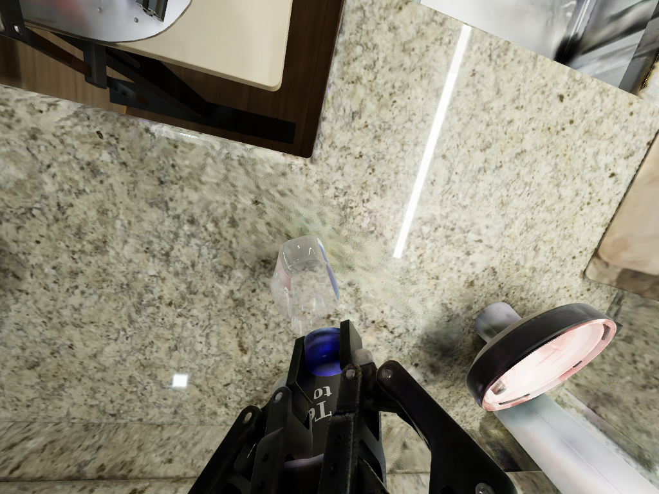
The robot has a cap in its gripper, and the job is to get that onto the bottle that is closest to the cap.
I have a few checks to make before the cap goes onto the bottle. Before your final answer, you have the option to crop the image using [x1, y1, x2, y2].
[270, 250, 390, 370]
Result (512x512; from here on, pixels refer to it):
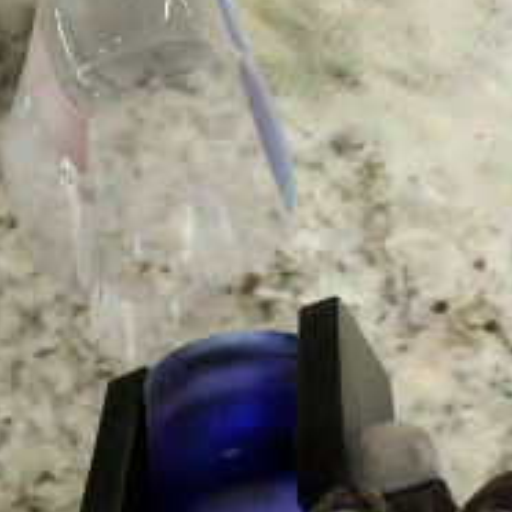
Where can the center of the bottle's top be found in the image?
x=158, y=308
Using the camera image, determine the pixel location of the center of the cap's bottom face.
x=238, y=377
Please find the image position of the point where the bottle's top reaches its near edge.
x=149, y=248
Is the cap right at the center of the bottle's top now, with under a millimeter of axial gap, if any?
no
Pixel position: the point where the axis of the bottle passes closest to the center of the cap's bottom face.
x=165, y=393
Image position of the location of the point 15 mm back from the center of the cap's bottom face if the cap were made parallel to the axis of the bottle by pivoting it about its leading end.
x=250, y=442
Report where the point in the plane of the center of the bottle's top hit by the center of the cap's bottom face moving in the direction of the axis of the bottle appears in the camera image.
x=222, y=295
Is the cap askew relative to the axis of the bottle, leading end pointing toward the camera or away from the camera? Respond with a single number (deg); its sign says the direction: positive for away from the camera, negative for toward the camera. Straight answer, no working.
-25
